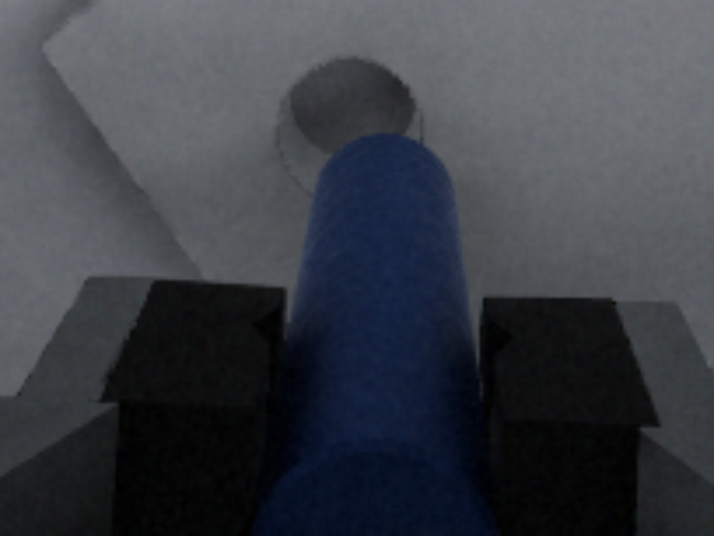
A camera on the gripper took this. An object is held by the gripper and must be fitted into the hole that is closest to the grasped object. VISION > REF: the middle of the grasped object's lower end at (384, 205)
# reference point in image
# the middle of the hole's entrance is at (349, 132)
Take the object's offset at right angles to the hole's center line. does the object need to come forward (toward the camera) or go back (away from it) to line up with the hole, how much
forward, 1.4 mm
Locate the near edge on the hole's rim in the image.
(354, 58)
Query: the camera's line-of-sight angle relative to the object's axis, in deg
24 degrees
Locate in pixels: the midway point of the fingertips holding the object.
(380, 373)
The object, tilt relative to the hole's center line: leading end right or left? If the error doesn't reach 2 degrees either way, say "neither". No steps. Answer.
neither
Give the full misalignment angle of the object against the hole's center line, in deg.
0 degrees
